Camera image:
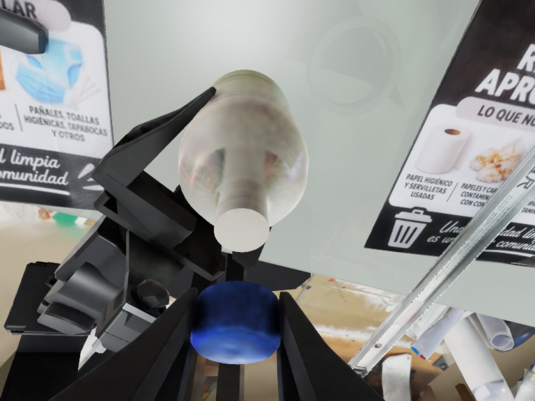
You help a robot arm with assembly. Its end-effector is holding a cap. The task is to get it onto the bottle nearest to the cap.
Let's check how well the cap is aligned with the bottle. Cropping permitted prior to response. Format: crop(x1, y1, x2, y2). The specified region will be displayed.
crop(140, 160, 380, 400)
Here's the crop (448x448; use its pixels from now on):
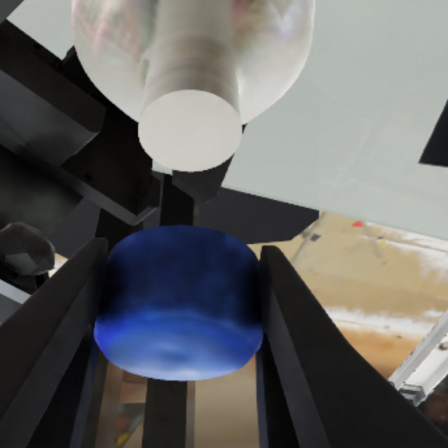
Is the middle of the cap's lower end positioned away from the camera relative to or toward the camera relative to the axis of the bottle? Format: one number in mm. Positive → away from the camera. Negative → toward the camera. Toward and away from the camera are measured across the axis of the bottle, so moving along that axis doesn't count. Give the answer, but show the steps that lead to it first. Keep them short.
Leading end at x=184, y=268, bottle at x=190, y=132
Gap along the axis ≈ 33.6 mm
Pushed straight on, it lands at x=188, y=151
Its miss has a component of 19.1 px away from the camera
Scale that way ≈ 3.31 px/mm
Offset = 19.1 / 3.31 = 5.8 mm
Answer: 5.8
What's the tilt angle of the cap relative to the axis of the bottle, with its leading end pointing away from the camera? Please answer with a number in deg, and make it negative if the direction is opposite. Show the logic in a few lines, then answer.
Leading end at x=184, y=268
10 mm back along its center line: x=180, y=320
If it were straight, that would be at x=182, y=316
The difference has a component of 5.4 px away from the camera
At about 3.55 px/mm, that's 5.4 / 3.55 = 1.5 mm
Its back end leans asin(1.5 / 10) = 9° that way, so its leading end points toward the camera
Answer: -9
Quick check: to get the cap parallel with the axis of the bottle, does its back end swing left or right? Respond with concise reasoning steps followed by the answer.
Leading end at x=184, y=268
10 mm back along its center line: x=180, y=320
If it were straight, that would be at x=182, y=316
The difference has a component of 1.7 px left
At about 5.81 px/mm, that's 1.7 / 5.81 = 0.3 mm
Its back end leans asin(0.3 / 10) = 2° that way, so its leading end points right
Answer: Right
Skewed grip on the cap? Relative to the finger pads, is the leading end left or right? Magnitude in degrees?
0°
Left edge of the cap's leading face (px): x=107, y=265
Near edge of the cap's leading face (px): x=185, y=224
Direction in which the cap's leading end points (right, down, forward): [-0.01, -0.65, 0.76]
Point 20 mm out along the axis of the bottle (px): x=188, y=193
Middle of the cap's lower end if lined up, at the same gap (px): x=186, y=247
